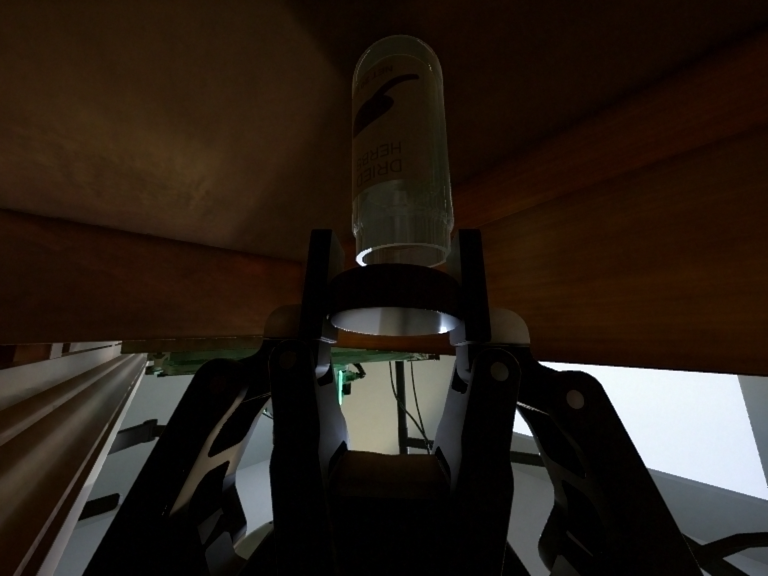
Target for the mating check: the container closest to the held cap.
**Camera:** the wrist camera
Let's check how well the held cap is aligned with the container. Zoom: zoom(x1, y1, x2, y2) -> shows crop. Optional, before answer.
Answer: zoom(240, 160, 460, 380)
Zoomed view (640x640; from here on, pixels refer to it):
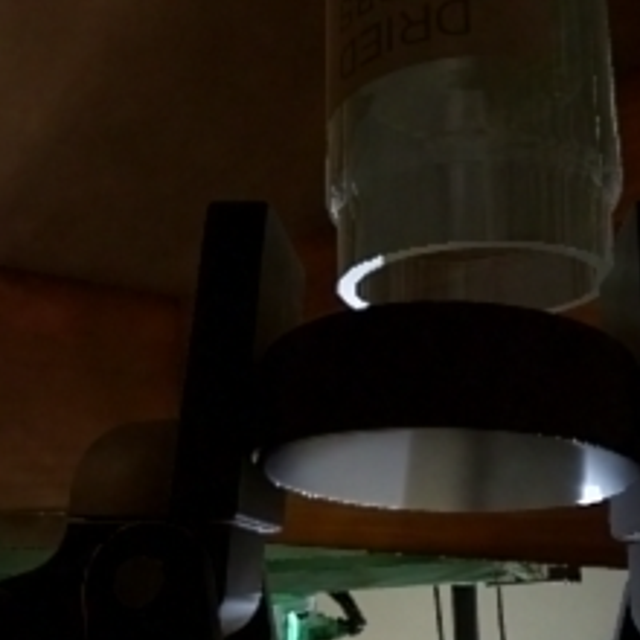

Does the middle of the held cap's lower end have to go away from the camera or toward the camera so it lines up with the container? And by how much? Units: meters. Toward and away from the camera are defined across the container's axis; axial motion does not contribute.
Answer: 0.012 m away

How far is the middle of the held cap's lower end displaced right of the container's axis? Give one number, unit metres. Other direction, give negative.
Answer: -0.004

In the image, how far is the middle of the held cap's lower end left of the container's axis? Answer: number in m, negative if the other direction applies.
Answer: 0.004

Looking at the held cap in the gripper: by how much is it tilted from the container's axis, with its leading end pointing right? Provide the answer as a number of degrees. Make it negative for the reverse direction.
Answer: 3

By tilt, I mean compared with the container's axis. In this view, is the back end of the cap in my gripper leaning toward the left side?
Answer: Yes

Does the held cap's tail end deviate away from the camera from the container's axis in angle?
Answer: no

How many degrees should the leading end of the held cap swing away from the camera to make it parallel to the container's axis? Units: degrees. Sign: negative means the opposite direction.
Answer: -11

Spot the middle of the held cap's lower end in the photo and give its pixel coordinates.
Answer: (448, 381)

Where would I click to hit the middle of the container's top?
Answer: (475, 290)

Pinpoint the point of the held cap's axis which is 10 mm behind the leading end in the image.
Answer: (446, 462)

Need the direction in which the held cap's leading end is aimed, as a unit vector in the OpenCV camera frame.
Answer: [0.03, -0.93, 0.36]

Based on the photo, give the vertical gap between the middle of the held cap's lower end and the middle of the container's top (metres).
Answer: 0.015

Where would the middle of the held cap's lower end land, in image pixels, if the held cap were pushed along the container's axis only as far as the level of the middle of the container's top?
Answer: (443, 264)
